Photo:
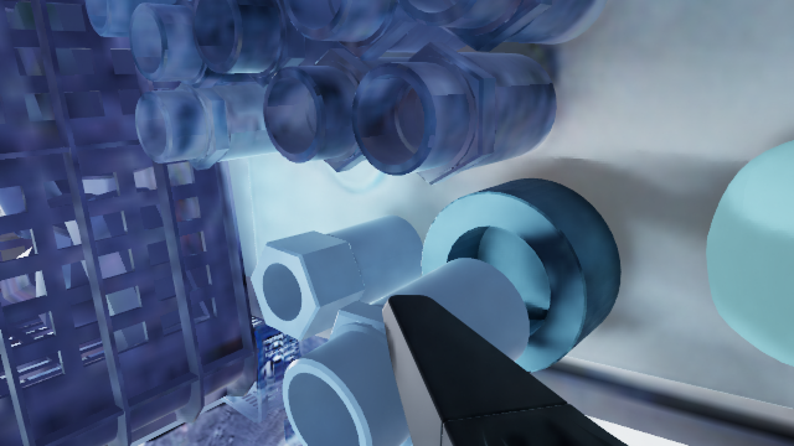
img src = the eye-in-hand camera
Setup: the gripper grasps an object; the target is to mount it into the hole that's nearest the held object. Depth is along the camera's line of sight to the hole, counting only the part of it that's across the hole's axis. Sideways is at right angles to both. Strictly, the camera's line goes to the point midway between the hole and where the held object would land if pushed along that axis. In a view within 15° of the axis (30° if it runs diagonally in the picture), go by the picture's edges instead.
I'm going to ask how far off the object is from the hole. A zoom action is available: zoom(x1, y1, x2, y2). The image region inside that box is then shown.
zoom(260, 46, 660, 446)
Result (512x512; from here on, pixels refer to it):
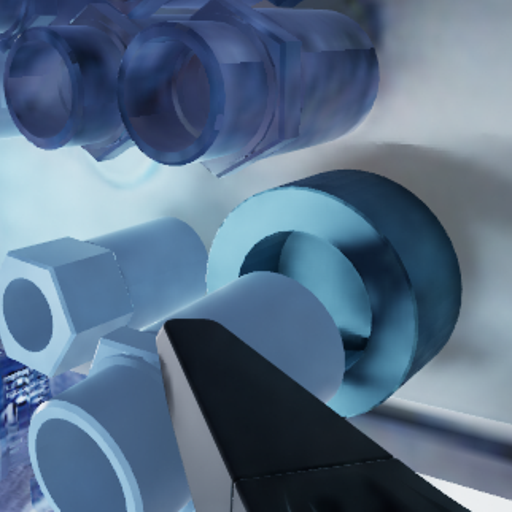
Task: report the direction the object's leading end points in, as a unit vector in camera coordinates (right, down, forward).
[0.65, -0.27, 0.70]
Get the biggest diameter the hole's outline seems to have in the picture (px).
156 px
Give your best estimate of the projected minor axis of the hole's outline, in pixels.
124 px
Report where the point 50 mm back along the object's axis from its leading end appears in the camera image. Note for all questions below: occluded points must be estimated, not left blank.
(106, 461)
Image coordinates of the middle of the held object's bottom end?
(279, 340)
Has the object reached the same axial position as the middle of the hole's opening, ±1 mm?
no
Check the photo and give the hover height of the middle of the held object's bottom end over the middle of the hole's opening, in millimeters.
12.0 mm
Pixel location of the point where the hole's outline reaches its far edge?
(249, 335)
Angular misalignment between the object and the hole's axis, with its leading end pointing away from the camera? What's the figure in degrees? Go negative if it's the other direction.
-3
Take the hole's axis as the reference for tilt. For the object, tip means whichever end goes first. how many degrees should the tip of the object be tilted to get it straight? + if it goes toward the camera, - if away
-3°
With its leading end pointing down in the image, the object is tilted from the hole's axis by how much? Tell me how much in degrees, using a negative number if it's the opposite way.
-3
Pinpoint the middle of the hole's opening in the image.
(299, 305)
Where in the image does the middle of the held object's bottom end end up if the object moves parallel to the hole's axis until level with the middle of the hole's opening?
(309, 322)
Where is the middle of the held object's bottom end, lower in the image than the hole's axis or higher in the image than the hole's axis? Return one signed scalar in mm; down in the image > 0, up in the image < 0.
4.3
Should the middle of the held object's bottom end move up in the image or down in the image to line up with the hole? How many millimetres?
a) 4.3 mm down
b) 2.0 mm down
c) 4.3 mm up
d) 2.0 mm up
c
